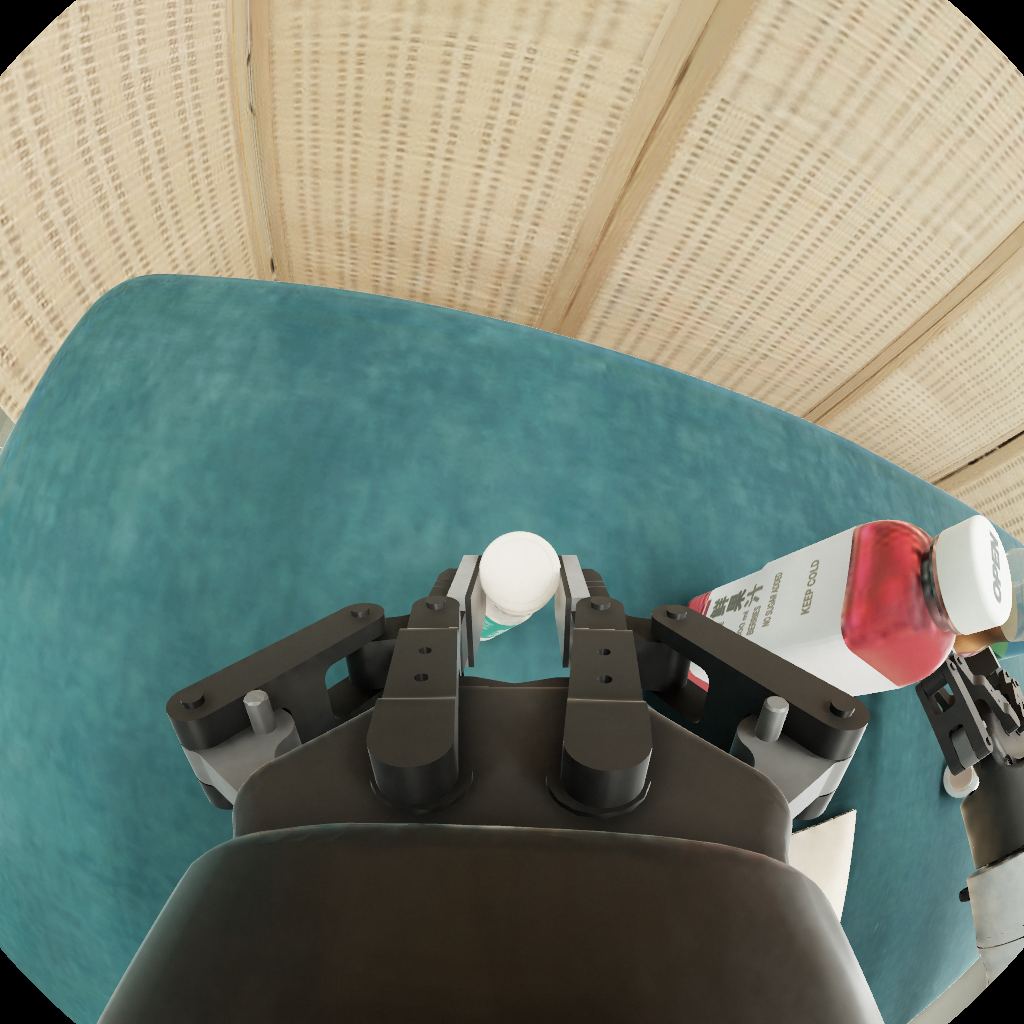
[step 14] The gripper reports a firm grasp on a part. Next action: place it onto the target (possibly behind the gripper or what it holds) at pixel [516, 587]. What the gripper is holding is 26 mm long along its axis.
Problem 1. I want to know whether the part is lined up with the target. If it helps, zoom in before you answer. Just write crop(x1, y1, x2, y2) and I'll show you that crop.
crop(450, 520, 580, 650)
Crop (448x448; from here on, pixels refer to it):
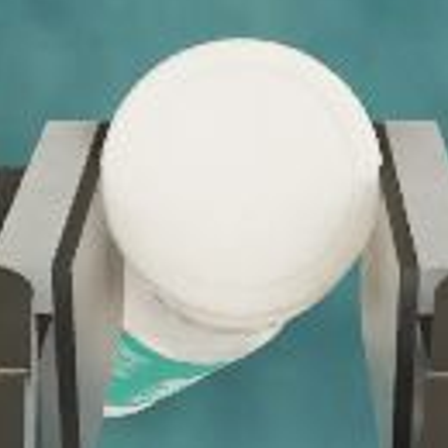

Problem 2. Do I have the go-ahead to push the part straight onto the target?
Not yet. Swing the part's back end 14° right and 7° up in the image, pivoting on its leading end. Shift the part 1.8 mm down in the image. Then guide it straight on.
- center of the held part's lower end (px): (240, 208)
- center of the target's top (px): (230, 233)
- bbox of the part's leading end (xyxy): [120, 90, 361, 328]
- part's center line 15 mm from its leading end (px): (240, 191)
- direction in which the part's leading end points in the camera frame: [0.02, 0.26, 0.97]
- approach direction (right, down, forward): [-0.22, 0.36, 0.91]
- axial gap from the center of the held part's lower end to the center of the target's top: 3.8 mm
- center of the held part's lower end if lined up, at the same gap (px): (238, 225)
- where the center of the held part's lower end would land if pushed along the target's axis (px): (232, 216)
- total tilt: 15°
